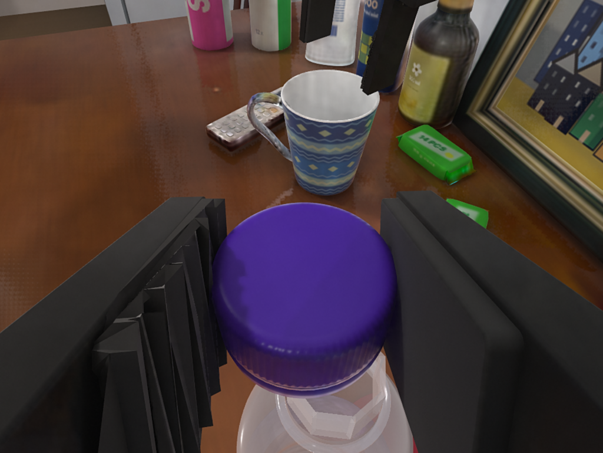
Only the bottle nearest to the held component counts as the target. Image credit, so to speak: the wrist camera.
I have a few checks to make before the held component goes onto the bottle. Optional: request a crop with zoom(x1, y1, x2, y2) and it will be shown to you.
zoom(100, 133, 420, 453)
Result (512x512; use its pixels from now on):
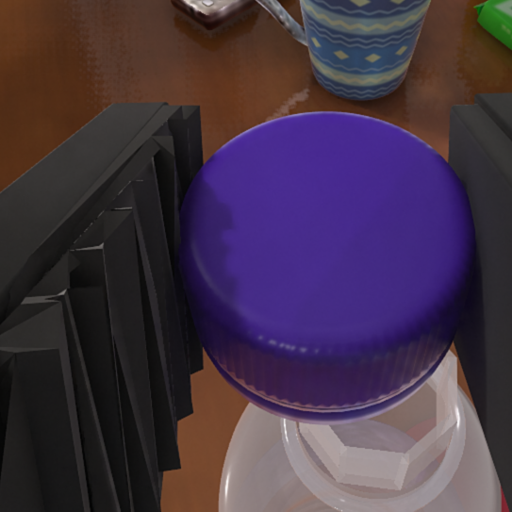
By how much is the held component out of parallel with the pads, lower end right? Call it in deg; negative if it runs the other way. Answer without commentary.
-1
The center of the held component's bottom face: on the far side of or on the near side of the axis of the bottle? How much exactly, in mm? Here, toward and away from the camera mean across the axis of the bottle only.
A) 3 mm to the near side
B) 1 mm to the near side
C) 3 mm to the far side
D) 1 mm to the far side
A
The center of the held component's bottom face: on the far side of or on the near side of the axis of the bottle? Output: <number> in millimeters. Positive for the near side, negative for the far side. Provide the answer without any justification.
3
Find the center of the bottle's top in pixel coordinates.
(379, 378)
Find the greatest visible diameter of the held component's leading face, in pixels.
259 px
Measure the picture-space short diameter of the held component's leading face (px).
231 px
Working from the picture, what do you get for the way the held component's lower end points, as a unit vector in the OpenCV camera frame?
[0.00, 0.67, 0.75]
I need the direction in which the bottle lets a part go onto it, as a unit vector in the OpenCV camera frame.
[-0.01, 0.67, 0.75]
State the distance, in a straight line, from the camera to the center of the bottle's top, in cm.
10.7 cm
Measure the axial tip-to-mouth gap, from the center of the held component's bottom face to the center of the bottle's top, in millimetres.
28 mm
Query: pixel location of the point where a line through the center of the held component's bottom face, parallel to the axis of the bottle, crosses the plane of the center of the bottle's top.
(322, 392)
